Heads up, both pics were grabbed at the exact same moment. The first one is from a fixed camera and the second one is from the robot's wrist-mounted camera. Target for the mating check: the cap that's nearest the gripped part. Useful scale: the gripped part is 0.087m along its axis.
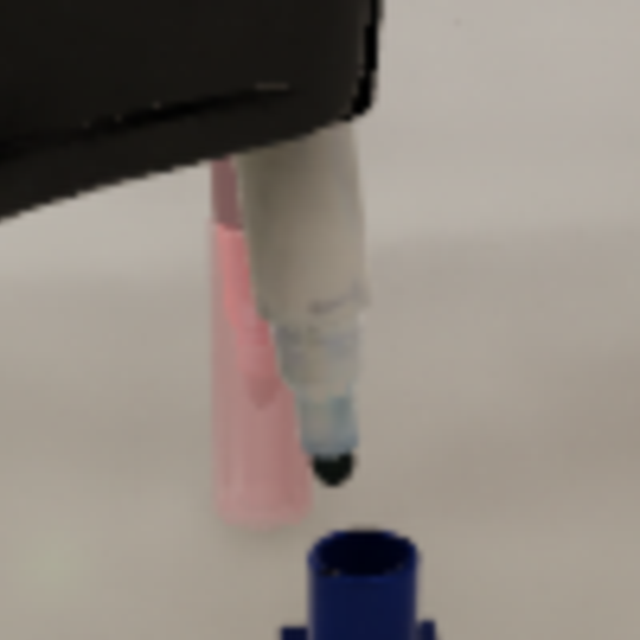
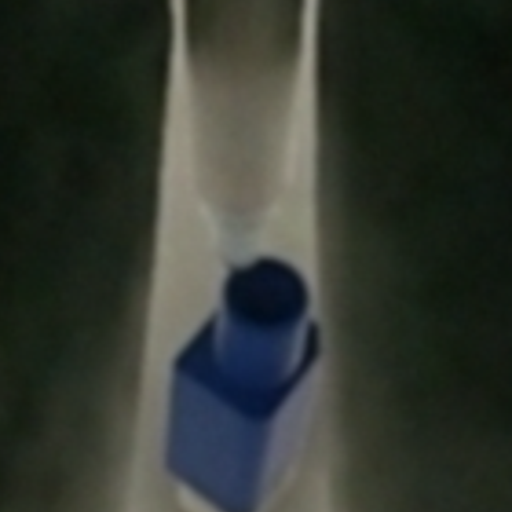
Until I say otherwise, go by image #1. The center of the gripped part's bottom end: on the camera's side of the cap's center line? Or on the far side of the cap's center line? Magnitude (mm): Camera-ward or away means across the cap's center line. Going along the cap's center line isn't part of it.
2.3 mm to the far side
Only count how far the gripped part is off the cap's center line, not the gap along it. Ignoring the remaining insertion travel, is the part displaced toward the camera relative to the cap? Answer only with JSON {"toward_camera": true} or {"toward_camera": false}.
{"toward_camera": false}
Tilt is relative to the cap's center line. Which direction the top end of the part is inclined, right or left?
It is inclined to the left.
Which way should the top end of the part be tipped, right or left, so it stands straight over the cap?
It should be tipped right.
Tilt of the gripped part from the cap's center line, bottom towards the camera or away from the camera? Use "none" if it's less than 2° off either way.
none
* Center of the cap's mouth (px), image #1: (363, 553)
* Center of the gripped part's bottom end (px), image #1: (335, 483)
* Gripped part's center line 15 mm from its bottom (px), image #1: (315, 311)
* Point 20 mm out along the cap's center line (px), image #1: (364, 323)
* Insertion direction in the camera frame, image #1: [0.04, 0.98, 0.21]
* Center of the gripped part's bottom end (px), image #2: (238, 262)
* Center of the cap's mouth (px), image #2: (266, 292)
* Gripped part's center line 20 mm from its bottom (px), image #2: (241, 140)
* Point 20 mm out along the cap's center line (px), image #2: (286, 164)
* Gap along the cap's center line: 5.2 mm
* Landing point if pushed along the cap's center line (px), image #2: (234, 293)
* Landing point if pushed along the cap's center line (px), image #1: (335, 539)
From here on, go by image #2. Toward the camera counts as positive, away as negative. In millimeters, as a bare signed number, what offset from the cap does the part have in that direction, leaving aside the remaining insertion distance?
0.6
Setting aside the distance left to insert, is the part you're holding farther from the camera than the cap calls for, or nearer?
Nearer
